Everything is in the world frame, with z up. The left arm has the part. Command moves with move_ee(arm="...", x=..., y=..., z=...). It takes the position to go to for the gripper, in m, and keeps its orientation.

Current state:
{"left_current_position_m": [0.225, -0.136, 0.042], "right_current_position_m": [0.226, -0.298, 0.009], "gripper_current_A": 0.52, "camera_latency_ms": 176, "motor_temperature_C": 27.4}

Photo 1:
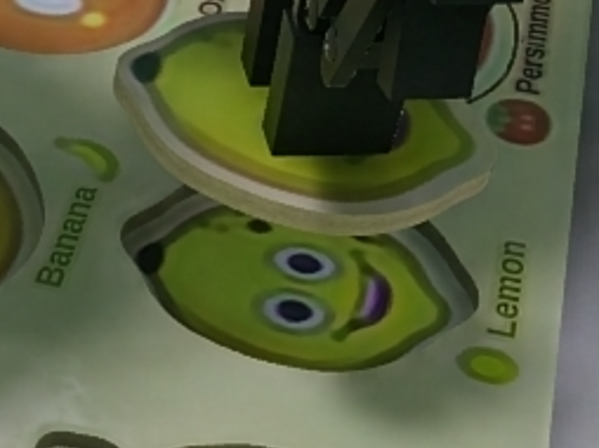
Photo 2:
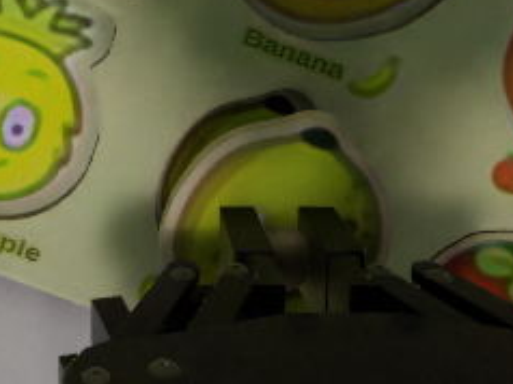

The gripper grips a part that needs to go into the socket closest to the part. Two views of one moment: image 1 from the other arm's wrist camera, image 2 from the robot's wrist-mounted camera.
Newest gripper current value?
0.52 A
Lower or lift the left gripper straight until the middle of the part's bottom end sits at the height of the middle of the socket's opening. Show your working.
Now at [0.225, -0.136, 0.042]
Move by [0.000, 0.000, -0.031]
x: 0.225 + 0.000 = 0.225
y: -0.136 + 0.000 = -0.136
z: 0.042 - 0.031 = 0.011
Final answer: move_ee(arm="left", x=0.225, y=-0.136, z=0.011)
